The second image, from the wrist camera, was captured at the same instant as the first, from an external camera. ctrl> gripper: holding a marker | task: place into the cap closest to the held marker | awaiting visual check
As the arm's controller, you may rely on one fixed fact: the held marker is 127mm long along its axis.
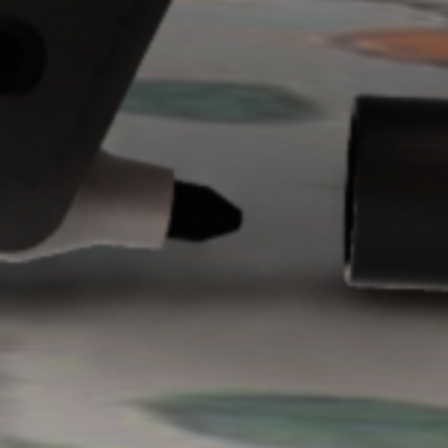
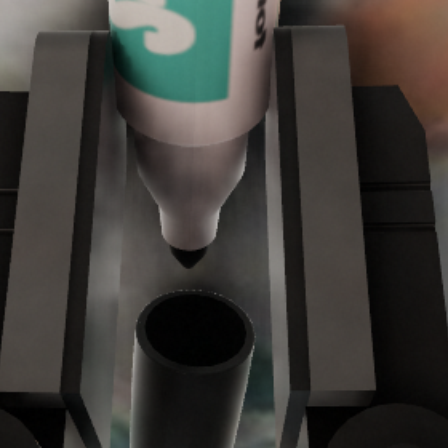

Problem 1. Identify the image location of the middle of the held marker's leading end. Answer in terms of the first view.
[240, 220]

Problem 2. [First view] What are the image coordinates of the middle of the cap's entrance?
[350, 190]

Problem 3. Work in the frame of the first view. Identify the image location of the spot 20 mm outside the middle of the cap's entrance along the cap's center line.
[99, 179]

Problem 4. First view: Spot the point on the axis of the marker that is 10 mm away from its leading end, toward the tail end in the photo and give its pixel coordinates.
[116, 200]

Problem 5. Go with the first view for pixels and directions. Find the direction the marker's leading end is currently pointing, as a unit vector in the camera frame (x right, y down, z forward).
[0.98, 0.16, 0.11]

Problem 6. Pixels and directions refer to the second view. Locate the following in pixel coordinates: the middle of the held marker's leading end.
[188, 263]

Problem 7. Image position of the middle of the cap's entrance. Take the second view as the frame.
[195, 329]

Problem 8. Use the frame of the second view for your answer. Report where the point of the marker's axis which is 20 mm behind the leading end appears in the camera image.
[191, 141]

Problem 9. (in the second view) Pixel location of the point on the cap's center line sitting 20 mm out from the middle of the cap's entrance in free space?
[211, 205]

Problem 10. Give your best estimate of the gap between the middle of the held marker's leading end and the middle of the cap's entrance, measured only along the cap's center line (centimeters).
0.87

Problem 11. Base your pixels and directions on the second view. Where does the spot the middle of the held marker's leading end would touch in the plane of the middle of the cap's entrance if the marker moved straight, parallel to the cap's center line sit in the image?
[182, 314]

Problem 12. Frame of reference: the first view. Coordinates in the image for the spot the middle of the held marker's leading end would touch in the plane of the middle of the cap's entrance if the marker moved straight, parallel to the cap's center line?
[350, 225]

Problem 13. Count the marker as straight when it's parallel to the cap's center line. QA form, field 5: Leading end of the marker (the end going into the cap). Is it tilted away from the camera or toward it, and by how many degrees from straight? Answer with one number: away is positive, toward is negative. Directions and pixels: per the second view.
8°

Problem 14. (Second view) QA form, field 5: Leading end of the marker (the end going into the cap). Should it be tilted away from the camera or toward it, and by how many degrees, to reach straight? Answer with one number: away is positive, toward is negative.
-8°

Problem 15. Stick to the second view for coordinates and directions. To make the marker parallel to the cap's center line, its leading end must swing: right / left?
left

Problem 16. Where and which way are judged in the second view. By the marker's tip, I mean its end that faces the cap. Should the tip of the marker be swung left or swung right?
It should be swung left.

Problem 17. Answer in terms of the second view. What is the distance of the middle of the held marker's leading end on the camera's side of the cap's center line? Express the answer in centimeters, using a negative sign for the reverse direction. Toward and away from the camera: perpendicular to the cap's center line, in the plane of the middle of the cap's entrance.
-0.24

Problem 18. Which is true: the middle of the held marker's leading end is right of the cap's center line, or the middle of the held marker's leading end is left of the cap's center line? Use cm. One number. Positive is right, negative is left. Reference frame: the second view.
-0.19

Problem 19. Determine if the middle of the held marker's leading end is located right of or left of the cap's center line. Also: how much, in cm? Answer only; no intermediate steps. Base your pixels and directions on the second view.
0.19 cm left

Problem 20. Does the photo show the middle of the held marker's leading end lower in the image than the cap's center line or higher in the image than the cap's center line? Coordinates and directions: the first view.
lower

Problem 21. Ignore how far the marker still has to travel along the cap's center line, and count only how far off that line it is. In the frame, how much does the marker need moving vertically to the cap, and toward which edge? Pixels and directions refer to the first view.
2.8 mm, toward the top edge

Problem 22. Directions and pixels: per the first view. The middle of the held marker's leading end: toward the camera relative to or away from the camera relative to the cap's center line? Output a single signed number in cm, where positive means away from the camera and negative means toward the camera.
-0.12

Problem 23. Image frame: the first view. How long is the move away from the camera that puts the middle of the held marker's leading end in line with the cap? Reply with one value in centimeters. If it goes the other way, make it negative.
0.12
